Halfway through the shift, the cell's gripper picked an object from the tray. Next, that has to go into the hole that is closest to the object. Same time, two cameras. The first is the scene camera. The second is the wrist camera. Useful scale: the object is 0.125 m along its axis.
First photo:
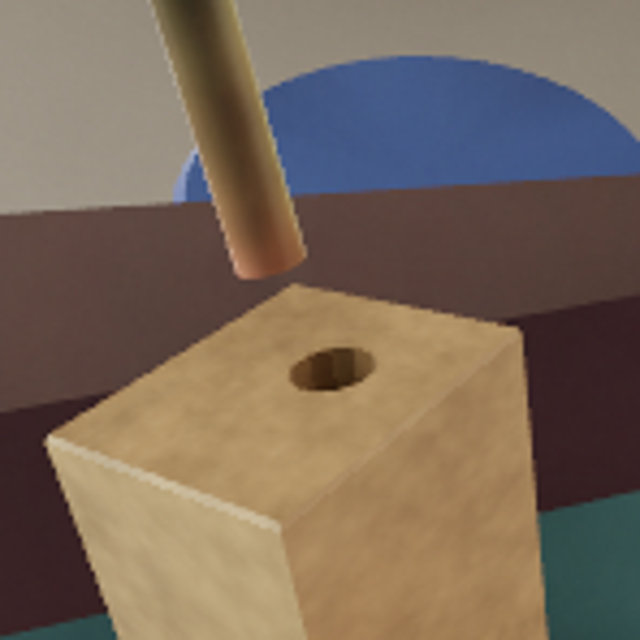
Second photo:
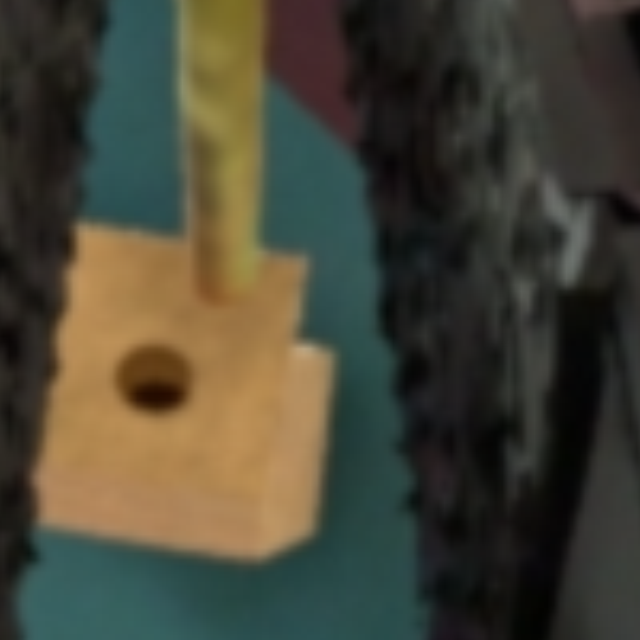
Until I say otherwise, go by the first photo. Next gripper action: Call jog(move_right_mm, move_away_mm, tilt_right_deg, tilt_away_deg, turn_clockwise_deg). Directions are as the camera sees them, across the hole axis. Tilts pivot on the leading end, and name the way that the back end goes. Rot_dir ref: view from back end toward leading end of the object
jog(3.1, -9.9, 4, -3, 0)
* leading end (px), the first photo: (271, 263)
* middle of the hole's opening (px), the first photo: (332, 369)
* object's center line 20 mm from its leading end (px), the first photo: (197, 15)
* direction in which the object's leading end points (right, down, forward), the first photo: [0.23, 0.85, 0.48]
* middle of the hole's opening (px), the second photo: (154, 378)
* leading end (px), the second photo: (223, 278)
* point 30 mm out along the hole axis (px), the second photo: (145, 284)
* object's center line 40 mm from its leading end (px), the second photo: (224, 75)
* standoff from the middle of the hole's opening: 6 mm
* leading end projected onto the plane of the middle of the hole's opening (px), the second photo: (222, 296)
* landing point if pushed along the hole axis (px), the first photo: (284, 324)
